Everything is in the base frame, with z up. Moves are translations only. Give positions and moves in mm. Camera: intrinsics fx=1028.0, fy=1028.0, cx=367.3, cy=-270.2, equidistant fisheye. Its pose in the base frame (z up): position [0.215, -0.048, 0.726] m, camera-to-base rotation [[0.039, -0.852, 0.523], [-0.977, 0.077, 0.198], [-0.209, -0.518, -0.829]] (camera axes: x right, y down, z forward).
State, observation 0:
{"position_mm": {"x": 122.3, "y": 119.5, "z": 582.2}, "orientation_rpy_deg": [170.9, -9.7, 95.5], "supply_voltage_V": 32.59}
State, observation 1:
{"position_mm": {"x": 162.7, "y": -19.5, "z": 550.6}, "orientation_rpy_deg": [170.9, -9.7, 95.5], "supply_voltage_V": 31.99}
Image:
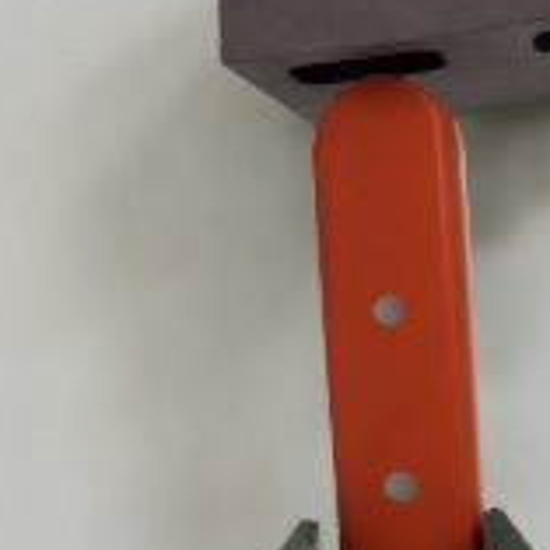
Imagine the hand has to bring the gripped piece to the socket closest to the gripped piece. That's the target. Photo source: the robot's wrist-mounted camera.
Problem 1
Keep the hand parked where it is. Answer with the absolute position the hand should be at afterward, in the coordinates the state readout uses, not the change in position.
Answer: {"x": 162.7, "y": -19.5, "z": 550.6}

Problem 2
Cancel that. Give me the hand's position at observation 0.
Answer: {"x": 122.3, "y": 119.5, "z": 582.2}

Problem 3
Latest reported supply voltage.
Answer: 31.99 V

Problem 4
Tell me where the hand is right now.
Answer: {"x": 162.7, "y": -19.5, "z": 550.6}
